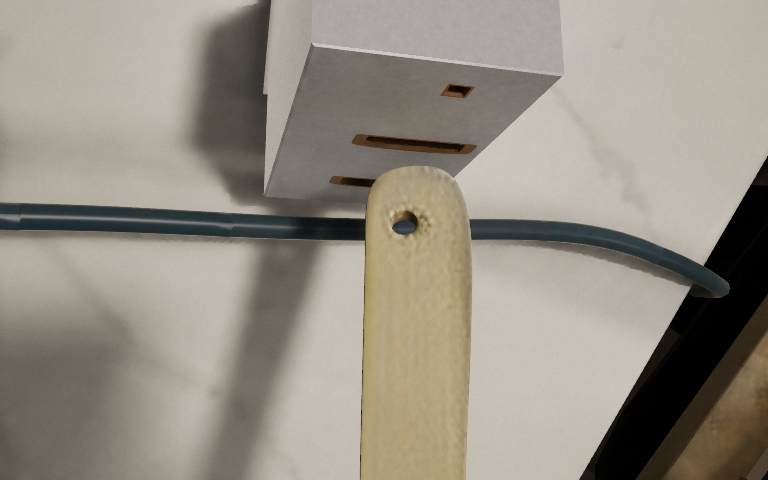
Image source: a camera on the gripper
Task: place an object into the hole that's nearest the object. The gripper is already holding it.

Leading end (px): (416, 169)
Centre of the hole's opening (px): (414, 145)
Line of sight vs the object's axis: 58.6 degrees
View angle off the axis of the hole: 68.7 degrees
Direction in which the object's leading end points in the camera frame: [0.01, -0.90, 0.44]
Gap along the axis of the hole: 0.8 cm
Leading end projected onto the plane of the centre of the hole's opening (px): (415, 142)

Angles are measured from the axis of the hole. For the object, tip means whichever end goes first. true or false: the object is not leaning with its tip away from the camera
false

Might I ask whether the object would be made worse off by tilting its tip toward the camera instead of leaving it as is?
No

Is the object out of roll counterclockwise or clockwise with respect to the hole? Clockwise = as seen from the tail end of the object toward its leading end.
Counterclockwise

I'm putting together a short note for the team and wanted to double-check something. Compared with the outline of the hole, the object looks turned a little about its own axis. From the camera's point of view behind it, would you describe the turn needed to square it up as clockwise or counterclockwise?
Clockwise

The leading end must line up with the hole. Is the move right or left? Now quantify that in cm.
0.1 cm left

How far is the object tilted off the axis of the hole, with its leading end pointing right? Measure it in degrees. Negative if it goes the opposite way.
0.2

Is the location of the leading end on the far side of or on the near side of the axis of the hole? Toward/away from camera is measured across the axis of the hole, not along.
Near side

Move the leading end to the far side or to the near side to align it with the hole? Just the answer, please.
Far side
